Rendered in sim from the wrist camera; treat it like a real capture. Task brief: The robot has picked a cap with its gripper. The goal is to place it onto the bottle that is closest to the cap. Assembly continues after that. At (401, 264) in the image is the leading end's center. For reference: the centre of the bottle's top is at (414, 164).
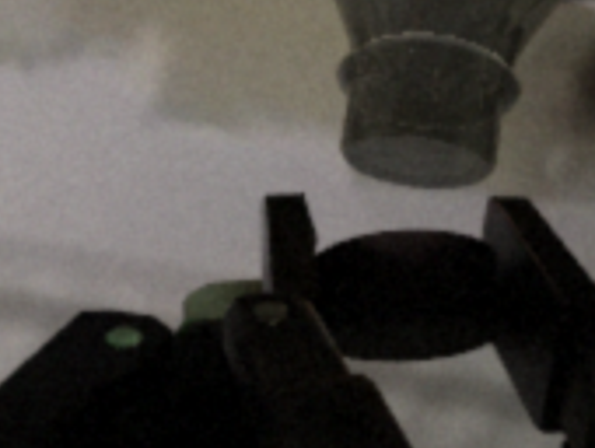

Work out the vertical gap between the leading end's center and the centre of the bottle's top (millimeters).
14.4 mm

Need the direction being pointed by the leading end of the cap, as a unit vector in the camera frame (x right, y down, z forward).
[-0.01, -0.93, 0.36]

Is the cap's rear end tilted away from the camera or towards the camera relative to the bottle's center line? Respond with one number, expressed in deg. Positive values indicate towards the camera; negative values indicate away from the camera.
6

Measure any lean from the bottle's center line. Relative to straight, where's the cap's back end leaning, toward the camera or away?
It's leaning toward the camera.

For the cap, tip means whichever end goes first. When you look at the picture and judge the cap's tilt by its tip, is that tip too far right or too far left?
The tip is too far left.

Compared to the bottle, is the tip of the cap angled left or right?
Left.

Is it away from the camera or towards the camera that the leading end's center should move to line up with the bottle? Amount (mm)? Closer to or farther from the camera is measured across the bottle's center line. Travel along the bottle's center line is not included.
Towards, 7.4 mm

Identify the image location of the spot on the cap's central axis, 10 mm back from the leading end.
(405, 323)

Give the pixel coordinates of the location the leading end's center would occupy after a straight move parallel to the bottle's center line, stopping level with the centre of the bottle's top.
(414, 180)

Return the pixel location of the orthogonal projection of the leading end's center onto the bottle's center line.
(401, 251)

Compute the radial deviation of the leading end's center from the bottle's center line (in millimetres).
7.4 mm

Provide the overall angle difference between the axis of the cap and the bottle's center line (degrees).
13°
